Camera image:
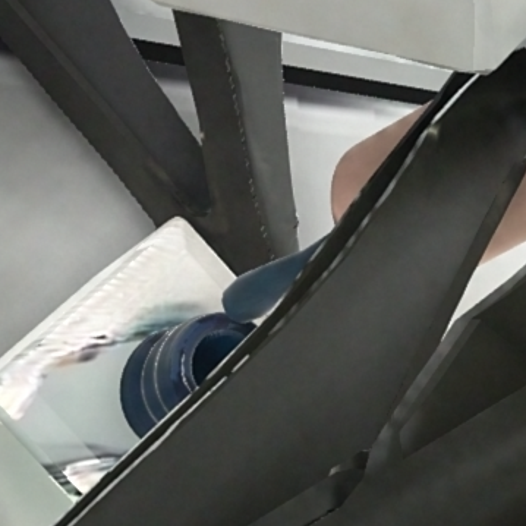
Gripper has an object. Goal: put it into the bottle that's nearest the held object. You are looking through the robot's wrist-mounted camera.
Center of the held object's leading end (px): (233, 306)
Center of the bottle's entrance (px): (229, 364)
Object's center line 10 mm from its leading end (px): (293, 272)
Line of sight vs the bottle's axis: 27°
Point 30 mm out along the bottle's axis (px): (371, 289)
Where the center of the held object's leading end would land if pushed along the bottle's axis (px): (220, 314)

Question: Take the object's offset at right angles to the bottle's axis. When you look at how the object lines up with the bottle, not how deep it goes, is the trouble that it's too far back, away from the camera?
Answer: Yes

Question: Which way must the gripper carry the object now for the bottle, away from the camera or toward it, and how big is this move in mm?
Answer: Toward the camera, 1.6 mm.

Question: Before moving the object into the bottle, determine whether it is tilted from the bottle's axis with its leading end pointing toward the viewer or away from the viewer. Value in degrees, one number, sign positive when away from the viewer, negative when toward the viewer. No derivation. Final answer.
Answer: -13

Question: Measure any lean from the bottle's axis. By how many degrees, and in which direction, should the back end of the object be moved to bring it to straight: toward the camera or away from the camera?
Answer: 13°, toward the camera
